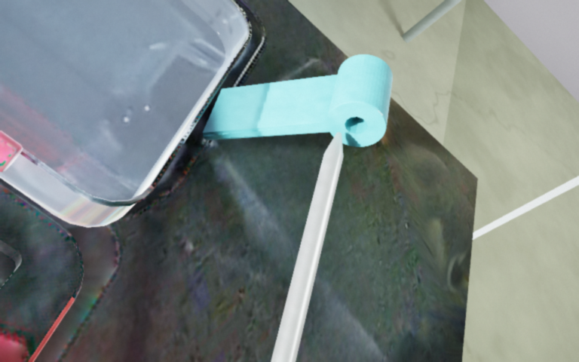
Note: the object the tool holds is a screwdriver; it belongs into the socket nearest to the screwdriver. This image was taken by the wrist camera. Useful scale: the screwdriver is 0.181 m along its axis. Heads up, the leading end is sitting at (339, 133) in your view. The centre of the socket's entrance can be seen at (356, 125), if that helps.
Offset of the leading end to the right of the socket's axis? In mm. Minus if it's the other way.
-4.4
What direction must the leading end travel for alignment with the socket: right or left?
Right
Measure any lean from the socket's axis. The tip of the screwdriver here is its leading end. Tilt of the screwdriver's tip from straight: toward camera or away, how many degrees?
Toward, 8.6°
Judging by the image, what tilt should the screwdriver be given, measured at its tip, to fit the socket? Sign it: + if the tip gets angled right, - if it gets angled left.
-2.4°
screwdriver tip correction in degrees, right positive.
-2.4
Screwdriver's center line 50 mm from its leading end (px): (298, 289)
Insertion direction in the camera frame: [0.20, -0.73, 0.66]
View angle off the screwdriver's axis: 52.1°
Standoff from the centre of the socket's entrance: 3.2 mm
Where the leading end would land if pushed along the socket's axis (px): (340, 126)
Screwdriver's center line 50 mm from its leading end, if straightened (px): (309, 277)
